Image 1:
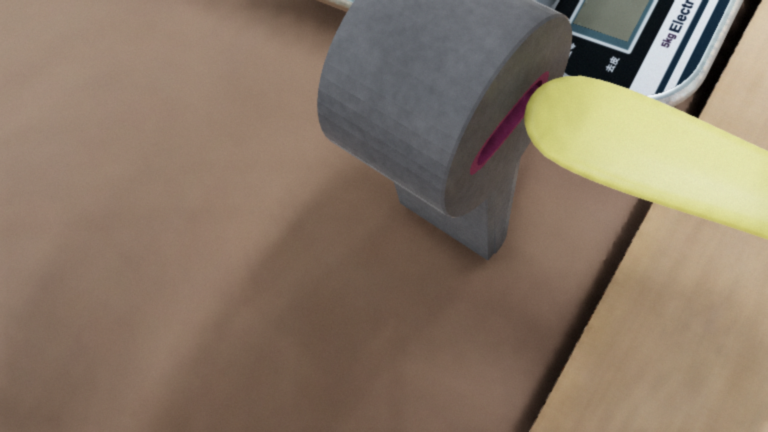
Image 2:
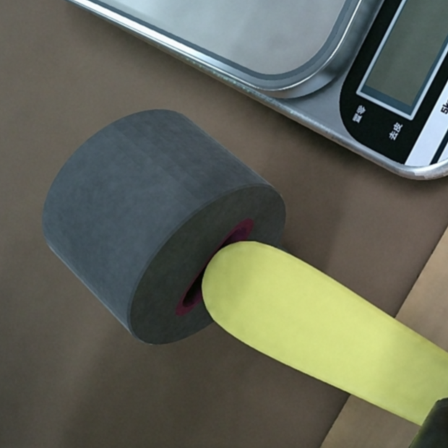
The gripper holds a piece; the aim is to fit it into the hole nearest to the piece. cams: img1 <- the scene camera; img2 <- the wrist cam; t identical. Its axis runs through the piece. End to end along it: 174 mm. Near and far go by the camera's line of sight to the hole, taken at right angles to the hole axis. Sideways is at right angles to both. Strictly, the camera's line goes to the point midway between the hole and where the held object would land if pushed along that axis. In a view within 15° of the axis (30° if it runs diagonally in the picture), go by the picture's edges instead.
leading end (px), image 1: (528, 101)
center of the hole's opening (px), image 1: (510, 122)
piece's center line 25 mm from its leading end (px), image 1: (640, 146)
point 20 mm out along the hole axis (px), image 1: (588, 165)
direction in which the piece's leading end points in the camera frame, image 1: [-0.89, -0.41, 0.21]
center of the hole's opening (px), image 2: (214, 267)
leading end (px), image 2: (208, 265)
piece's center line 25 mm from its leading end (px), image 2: (294, 313)
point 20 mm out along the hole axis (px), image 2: (267, 316)
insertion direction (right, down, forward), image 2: [-0.73, -0.57, 0.37]
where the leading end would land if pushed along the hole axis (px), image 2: (200, 258)
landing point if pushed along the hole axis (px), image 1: (516, 94)
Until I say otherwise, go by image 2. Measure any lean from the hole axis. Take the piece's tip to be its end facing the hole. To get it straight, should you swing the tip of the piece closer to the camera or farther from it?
farther
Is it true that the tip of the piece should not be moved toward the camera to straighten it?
Yes
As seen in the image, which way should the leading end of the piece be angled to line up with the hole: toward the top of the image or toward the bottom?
top
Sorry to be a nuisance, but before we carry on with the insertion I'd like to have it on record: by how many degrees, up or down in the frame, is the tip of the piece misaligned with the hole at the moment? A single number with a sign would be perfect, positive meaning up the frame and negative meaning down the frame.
-12°
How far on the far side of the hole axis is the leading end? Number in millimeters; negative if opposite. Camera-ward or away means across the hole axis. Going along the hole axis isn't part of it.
-8.9
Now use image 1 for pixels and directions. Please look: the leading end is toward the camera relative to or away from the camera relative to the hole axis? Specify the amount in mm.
toward, 6.7 mm
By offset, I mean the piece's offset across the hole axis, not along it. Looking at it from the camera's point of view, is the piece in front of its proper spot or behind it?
front
